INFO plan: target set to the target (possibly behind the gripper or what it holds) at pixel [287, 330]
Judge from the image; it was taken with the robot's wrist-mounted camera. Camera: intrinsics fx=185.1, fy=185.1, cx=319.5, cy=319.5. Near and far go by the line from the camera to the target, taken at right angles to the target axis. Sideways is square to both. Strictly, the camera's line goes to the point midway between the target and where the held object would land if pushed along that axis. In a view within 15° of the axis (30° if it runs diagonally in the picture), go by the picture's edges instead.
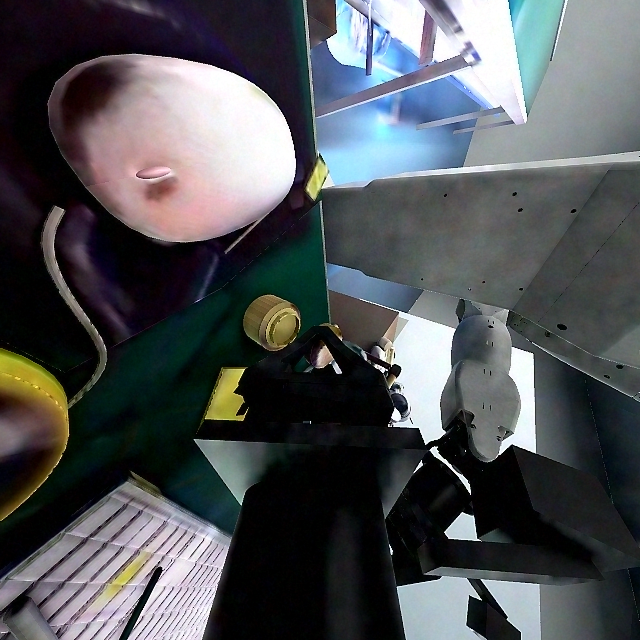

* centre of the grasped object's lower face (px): [320, 343]
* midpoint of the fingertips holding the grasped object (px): [322, 347]
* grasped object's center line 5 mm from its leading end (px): [324, 346]
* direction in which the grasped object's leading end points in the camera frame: [-0.69, -0.33, 0.65]
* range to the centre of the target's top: 17.7 cm
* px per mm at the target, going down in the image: 1.1
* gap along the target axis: 30.7 mm
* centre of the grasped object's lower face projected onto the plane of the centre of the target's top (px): [297, 331]
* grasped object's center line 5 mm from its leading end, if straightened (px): [325, 346]
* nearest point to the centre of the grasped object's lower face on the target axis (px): [311, 343]
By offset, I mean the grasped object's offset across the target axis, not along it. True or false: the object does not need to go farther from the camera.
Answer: True
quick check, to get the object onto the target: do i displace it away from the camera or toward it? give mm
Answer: toward the camera, 13.5 mm
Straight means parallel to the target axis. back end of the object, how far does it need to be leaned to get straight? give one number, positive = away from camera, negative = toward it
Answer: +7°
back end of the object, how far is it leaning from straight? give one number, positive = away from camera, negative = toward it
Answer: -7°
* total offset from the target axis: 14.0 mm
